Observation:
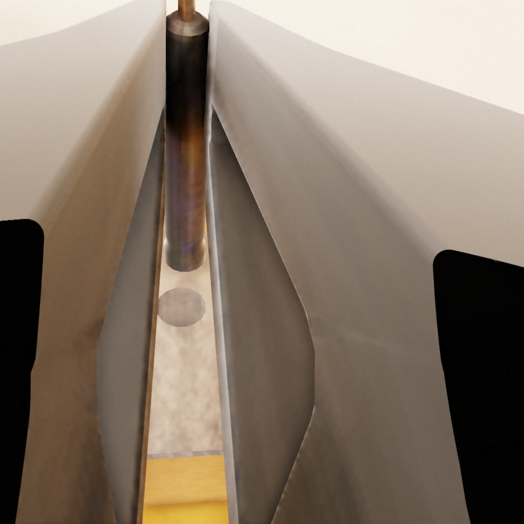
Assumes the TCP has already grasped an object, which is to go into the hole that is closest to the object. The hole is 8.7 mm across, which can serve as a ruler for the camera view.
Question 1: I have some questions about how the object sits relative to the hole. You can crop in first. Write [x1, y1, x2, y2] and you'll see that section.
[0, 70, 280, 350]
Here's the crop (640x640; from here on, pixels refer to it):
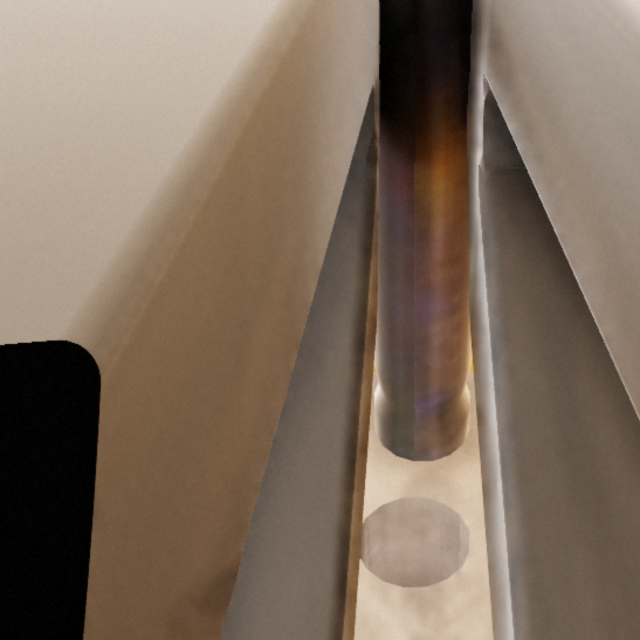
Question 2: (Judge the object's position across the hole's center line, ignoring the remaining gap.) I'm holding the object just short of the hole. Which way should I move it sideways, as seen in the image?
Left.
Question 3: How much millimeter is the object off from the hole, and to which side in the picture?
0.7 mm to the right
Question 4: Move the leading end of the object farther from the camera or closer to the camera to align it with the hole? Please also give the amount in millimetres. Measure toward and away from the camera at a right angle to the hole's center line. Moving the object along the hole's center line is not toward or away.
6.9 mm closer
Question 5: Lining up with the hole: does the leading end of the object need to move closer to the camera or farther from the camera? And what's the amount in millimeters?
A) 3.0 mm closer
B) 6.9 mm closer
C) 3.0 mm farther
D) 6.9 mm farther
B
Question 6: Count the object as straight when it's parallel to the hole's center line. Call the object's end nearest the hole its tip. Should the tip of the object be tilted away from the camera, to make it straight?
No
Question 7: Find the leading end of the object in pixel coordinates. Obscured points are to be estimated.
(422, 429)
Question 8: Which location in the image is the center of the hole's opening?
(414, 541)
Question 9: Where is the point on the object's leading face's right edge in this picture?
(469, 429)
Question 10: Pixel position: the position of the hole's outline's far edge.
(414, 496)
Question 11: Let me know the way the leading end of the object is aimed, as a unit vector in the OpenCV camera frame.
[-0.10, 0.62, 0.78]
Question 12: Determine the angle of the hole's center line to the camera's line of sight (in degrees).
37
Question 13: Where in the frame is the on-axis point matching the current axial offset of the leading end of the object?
(413, 498)
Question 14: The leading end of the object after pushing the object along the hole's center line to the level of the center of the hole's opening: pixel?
(422, 473)
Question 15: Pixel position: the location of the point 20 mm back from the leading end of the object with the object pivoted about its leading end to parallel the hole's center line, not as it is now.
(422, 234)
